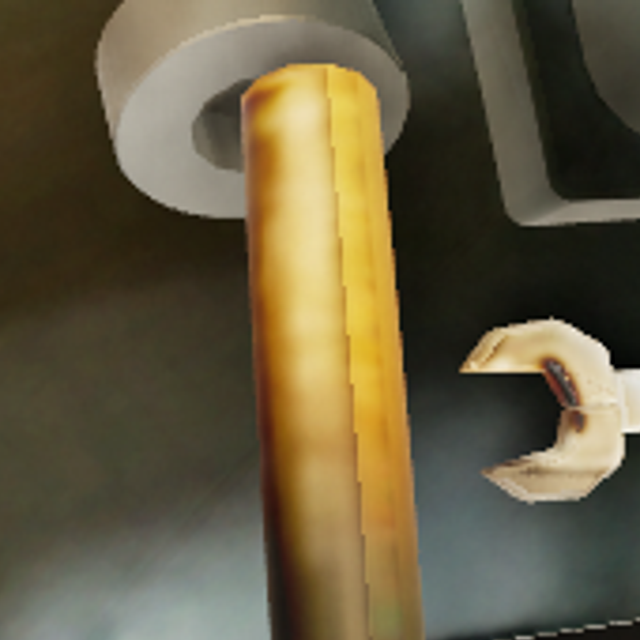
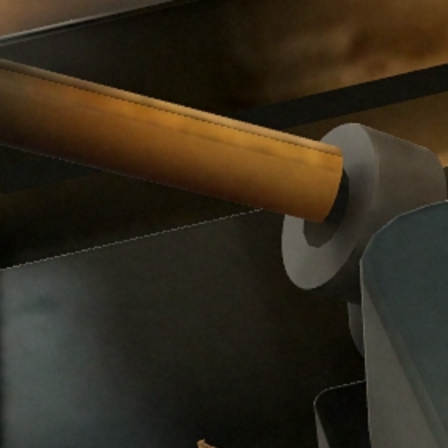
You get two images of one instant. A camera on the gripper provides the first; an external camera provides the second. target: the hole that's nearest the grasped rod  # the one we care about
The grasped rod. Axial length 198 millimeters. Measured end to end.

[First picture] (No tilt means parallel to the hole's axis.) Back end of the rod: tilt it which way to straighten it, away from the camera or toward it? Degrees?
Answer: Toward the camera, 7°

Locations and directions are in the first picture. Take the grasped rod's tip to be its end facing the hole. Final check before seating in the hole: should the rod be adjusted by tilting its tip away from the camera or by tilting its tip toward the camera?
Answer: It should be adjusted by tilting its tip 7° away from the camera.

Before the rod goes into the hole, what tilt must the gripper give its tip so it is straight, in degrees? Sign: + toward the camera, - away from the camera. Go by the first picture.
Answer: -7°

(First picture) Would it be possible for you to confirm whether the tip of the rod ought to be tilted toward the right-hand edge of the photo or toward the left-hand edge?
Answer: It ought to be tilted toward the left-hand edge.

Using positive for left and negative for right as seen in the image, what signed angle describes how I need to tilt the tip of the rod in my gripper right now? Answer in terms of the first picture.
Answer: 11°

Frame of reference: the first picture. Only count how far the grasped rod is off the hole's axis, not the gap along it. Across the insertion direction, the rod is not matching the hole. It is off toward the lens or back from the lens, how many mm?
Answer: Toward the lens, 5 mm.

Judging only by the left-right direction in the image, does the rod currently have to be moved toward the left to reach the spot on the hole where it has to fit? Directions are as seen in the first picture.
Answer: Yes

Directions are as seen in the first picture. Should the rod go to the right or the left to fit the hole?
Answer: It should go to the left.

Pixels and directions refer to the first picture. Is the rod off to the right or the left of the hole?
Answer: It's off to the right.
